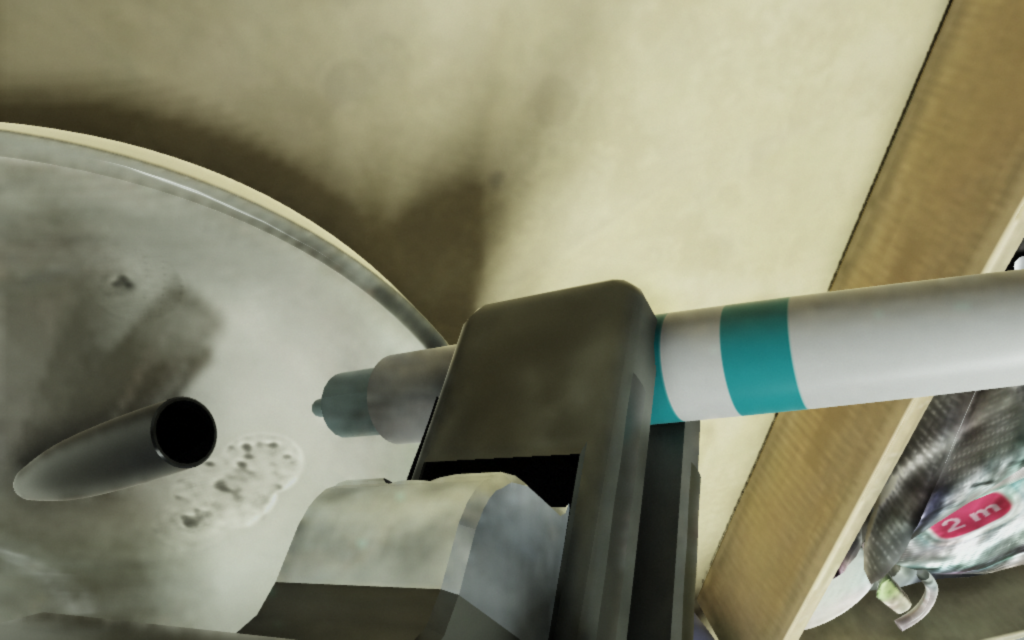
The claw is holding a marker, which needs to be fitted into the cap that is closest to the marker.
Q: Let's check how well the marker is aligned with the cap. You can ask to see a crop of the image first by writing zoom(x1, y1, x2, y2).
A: zoom(10, 200, 450, 640)
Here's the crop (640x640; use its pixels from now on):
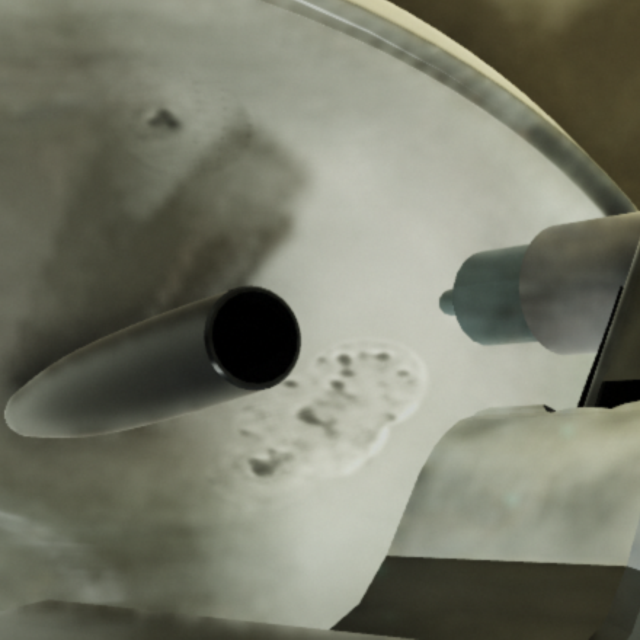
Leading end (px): x=443, y=303
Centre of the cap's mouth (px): x=256, y=336
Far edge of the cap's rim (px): x=295, y=324
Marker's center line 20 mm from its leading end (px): x=592, y=285
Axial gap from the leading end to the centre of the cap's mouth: 28.3 mm
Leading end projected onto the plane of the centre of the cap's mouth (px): x=270, y=358
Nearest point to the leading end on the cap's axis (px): x=429, y=278
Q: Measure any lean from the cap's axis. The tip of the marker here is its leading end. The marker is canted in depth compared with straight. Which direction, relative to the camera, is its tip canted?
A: Away from the camera
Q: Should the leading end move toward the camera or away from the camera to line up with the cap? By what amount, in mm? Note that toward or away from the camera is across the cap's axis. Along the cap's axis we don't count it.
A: Toward, 0.8 mm
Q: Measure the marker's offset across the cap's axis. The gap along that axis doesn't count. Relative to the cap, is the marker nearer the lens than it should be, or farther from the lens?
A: Farther
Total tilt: 9 deg
